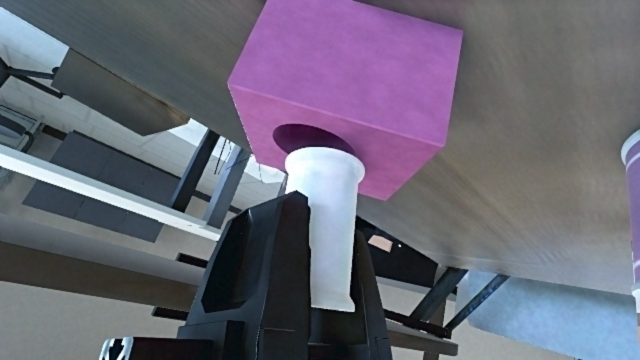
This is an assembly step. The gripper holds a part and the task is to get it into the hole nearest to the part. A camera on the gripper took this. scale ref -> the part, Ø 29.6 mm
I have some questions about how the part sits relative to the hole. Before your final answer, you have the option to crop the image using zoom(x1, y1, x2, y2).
zoom(220, 100, 480, 360)
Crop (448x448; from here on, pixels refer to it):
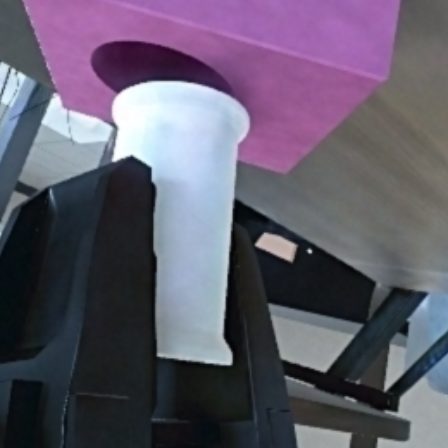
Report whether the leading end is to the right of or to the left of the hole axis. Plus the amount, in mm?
right, 6.0 mm
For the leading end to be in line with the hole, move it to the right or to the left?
left
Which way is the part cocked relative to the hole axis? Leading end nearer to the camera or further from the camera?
further
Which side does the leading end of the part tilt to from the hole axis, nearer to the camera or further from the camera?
further
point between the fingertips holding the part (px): [152, 210]
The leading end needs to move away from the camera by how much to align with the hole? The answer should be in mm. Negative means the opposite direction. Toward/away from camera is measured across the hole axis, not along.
0.0
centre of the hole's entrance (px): [162, 84]
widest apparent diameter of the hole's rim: 152 px
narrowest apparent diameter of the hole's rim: 64 px
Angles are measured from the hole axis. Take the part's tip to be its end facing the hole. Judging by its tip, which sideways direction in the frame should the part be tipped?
Right
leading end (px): [180, 115]
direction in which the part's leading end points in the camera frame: [0.12, -0.90, 0.41]
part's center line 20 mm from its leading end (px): [169, 204]
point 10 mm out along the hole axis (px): [148, 124]
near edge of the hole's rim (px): [171, 48]
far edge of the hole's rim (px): [155, 110]
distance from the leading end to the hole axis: 6.0 mm
